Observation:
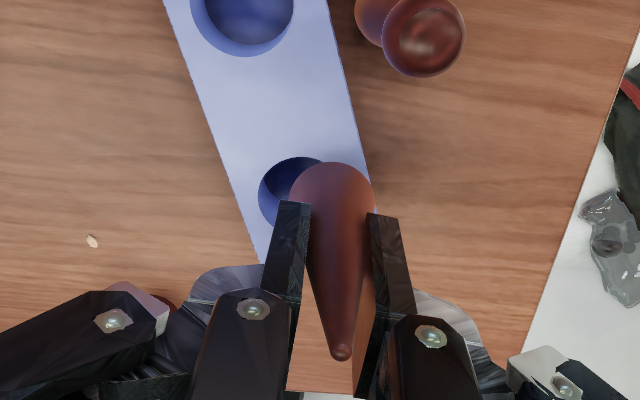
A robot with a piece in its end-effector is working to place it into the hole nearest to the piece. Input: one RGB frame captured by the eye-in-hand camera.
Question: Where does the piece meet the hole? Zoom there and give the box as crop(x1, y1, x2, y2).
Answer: crop(120, 20, 500, 400)
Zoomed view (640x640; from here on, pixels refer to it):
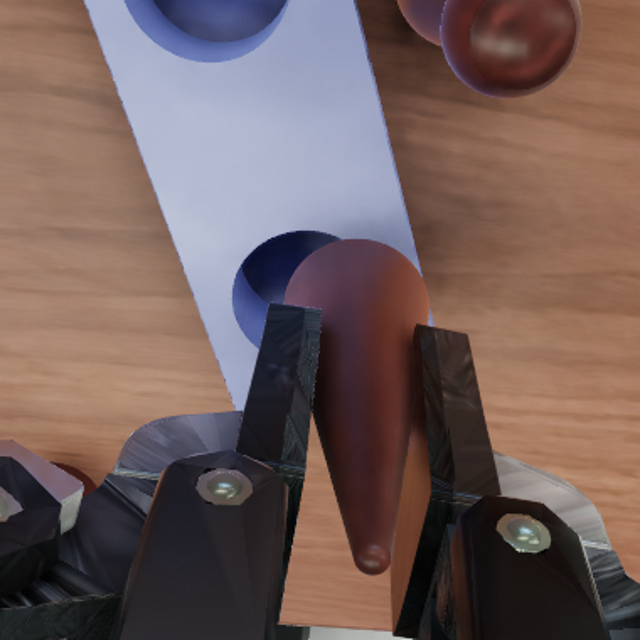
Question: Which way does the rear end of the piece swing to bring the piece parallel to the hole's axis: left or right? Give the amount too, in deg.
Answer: Right, 1 degree
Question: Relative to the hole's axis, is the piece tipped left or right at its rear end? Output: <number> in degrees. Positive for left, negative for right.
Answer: 1
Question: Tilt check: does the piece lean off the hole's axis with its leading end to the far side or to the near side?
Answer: Far side
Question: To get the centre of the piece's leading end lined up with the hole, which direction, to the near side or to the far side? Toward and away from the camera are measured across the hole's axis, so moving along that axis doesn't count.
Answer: Far side
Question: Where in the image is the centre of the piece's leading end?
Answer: [356, 310]
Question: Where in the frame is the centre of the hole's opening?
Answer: [305, 299]
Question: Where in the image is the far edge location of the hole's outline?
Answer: [310, 364]
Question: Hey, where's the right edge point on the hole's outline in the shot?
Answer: [379, 295]
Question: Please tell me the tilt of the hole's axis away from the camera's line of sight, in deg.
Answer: 25 degrees
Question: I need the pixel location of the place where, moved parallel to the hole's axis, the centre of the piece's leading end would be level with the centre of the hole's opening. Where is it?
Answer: [354, 290]
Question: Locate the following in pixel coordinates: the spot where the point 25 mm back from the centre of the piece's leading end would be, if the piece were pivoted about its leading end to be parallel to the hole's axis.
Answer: [365, 386]
